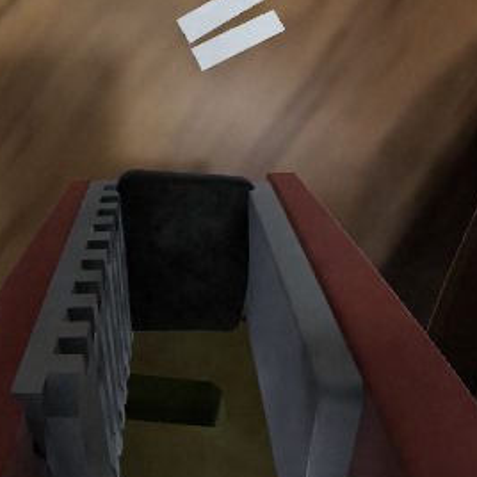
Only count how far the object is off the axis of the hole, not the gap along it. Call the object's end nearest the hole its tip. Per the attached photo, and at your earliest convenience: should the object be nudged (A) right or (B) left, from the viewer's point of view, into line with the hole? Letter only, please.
B
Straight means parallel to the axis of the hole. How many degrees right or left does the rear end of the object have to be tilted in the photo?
6° right.
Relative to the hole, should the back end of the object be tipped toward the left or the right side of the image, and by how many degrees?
Toward the right side, 6 degrees
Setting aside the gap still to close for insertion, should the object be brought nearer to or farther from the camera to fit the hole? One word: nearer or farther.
farther
